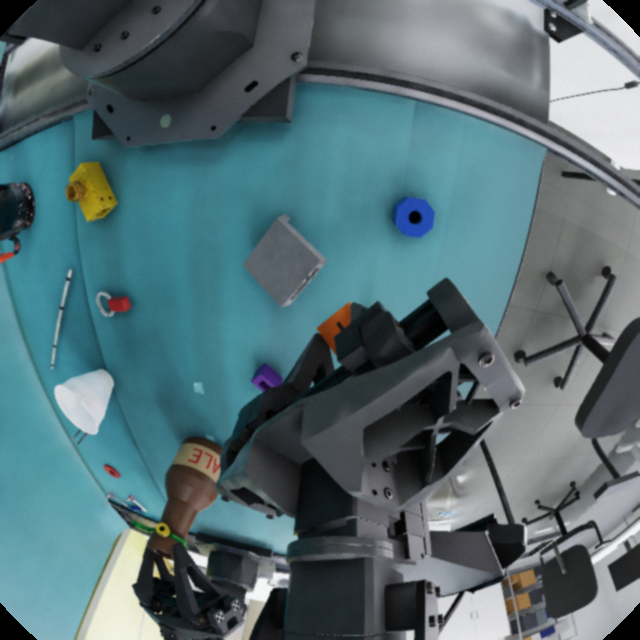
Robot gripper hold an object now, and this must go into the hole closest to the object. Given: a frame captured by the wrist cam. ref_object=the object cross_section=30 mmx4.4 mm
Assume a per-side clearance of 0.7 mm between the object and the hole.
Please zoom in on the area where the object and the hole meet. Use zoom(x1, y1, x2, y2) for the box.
zoom(270, 240, 370, 340)
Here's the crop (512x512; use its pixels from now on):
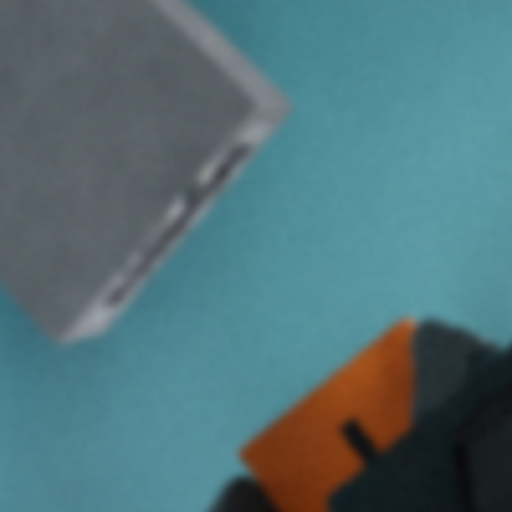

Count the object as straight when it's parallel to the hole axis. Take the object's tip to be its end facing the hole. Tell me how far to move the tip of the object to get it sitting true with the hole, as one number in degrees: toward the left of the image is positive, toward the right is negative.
7°

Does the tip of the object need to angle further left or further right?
Further left

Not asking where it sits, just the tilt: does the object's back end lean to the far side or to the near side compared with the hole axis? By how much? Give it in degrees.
0°

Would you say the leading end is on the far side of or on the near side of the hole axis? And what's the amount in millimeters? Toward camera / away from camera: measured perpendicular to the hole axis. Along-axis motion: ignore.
Hard to tell from this view: probably between 4.0 mm to the near side and 7.0 mm to the far side. I'd look again from closer, or from another side.

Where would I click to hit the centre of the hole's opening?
(176, 226)

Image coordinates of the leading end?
(322, 385)

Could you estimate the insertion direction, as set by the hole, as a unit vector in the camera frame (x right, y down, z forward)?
[-0.68, -0.72, 0.16]

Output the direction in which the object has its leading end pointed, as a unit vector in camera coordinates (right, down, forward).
[-0.59, -0.79, 0.14]

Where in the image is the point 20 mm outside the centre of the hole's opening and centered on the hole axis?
(274, 328)

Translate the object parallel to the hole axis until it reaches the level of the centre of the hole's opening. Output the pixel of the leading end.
(173, 230)
